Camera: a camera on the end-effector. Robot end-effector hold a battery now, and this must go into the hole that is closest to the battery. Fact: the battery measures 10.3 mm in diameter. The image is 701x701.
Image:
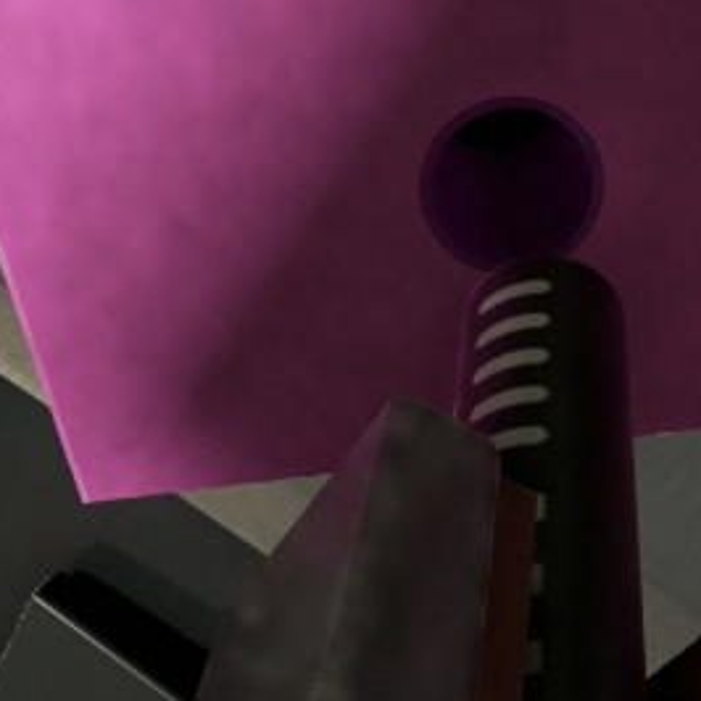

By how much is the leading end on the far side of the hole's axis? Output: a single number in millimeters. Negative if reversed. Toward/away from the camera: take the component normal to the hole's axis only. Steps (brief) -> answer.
Leading end at (544,321), hole at (512,189)
Gap along the axis ≈ 27.5 mm
Pushed straight in, it lands at (516,163)
Its miss has a component of 24.2 px to the near side
Scale that way ≈ 12.12 px/mm
Offset = 24.2 / 12.12 = 2.0 mm
Answer: -2.0

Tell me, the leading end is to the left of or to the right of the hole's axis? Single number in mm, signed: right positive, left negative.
0.7

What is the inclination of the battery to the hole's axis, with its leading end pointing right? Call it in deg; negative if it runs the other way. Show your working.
Leading end at (544,321)
30 mm back along its center line: (536,677)
If it were straight, that would be at (598,622)
The difference has a component of 70.9 px left
At about 21.75 px/mm, that's 70.9 / 21.75 = 3.3 mm
Its rear end leans asin(3.3 / 30) = 6° that way, so its leading end points right
Answer: 6

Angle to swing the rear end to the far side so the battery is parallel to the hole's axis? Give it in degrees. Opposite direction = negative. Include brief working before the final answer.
Leading end at (544,321)
30 mm back along its center line: (536,677)
If it were straight, that would be at (598,622)
The difference has a component of 48.8 px to the far side
At about 16.57 px/mm, that's 48.8 / 16.57 = 2.9 mm
Its rear end leans asin(2.9 / 30) = 6° that way, so its leading end points to the near side
Answer: -6

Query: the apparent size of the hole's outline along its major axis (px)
163 px

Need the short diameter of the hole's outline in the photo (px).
155 px

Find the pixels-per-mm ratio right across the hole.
12.5

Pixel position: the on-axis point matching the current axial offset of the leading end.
(538,351)

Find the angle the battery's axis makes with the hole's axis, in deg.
8°
